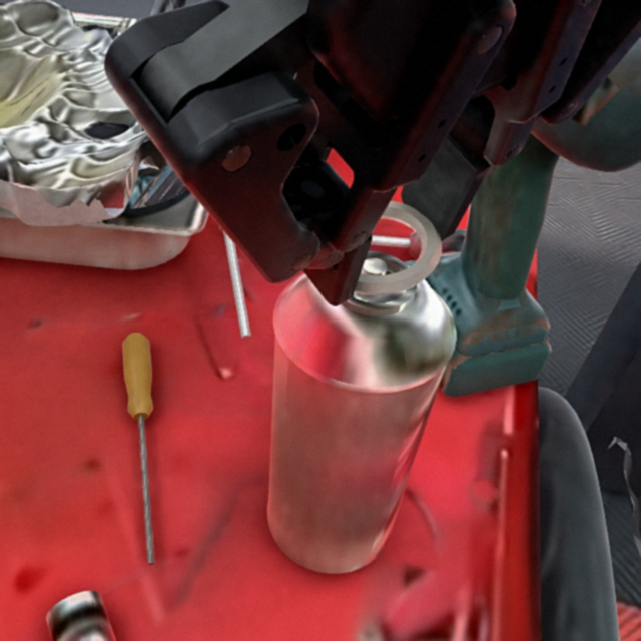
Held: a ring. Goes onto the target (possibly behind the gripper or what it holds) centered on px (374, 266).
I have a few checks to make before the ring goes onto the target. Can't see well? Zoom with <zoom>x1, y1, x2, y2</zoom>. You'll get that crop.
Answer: <zoom>250, 160, 470, 380</zoom>
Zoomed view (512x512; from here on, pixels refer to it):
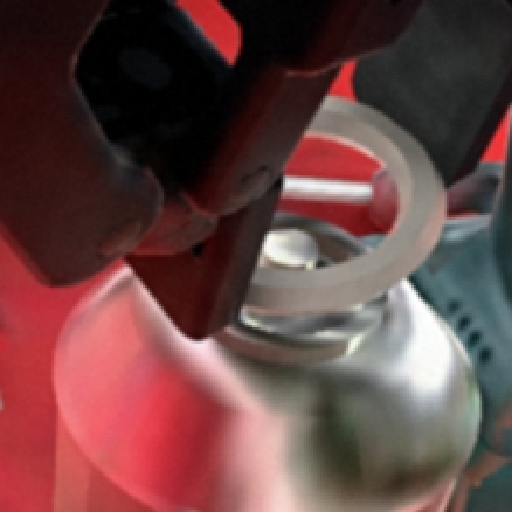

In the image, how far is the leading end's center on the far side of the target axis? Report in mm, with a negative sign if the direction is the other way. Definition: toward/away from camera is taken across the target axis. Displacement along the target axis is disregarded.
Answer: 0

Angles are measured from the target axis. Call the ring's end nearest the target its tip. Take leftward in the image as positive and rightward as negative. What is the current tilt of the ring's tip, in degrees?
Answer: -7°

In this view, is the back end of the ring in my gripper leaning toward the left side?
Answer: Yes

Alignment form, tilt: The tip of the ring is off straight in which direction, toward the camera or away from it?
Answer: The tip is off straight by 7° away from the camera.

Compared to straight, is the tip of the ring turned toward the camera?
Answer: No

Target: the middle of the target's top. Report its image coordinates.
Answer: (290,247)

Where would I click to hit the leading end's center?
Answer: (294,213)

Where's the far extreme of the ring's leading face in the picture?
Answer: (309,118)

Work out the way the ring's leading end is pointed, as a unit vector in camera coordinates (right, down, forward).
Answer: [0.06, 0.63, 0.77]

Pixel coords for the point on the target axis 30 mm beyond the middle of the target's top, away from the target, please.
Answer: (322,66)

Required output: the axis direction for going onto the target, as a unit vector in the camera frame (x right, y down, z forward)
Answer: [-0.08, 0.71, 0.70]

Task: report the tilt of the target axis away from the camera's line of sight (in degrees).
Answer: 51

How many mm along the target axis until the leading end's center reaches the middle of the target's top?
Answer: 6 mm

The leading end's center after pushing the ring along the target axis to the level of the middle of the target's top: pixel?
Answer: (288,245)
